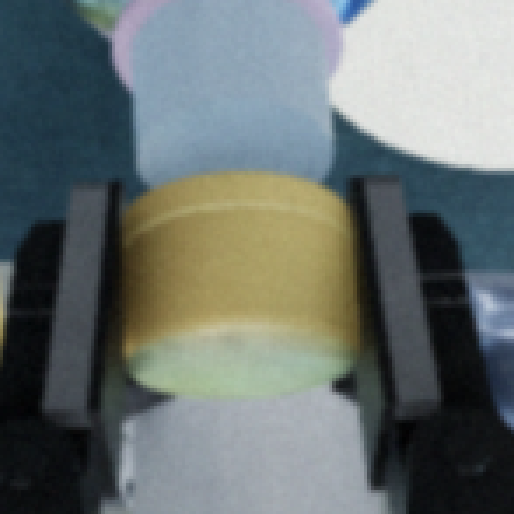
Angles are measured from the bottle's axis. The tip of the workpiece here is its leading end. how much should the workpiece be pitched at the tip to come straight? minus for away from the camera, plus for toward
-7.8°
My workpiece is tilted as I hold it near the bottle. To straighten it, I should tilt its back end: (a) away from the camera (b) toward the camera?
b
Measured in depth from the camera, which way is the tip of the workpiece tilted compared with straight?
Toward the camera
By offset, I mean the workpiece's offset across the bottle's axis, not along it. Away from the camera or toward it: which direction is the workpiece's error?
Away from the camera.
